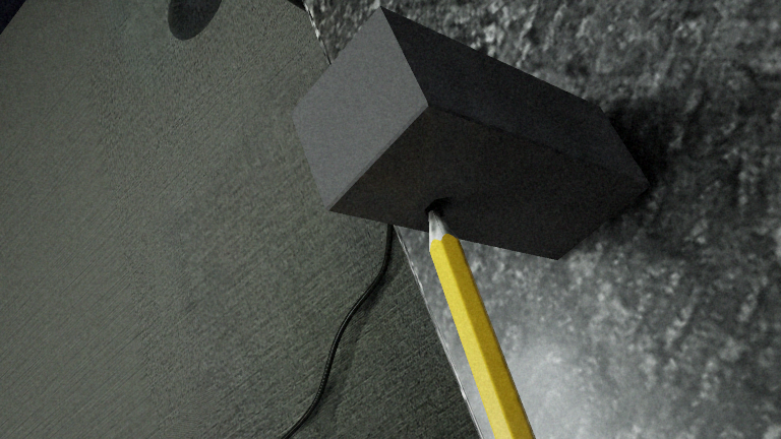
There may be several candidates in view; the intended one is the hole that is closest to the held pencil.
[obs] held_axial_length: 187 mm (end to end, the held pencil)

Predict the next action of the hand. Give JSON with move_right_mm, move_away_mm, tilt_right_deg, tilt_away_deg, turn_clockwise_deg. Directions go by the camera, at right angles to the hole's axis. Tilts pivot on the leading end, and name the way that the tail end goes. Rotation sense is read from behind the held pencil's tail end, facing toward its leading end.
{"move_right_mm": 2.1, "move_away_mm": 1.9, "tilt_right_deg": 3, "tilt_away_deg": 8, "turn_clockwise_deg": 0}
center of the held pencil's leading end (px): (432, 211)
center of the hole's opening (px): (440, 207)
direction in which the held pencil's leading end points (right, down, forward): [-0.23, -0.73, 0.64]
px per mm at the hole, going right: 4.3
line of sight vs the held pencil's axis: 51°
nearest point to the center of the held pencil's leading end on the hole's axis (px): (442, 211)
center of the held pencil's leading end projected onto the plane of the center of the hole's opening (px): (430, 207)
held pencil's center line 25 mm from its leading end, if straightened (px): (472, 301)
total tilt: 9°
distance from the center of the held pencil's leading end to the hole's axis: 0.0029 m
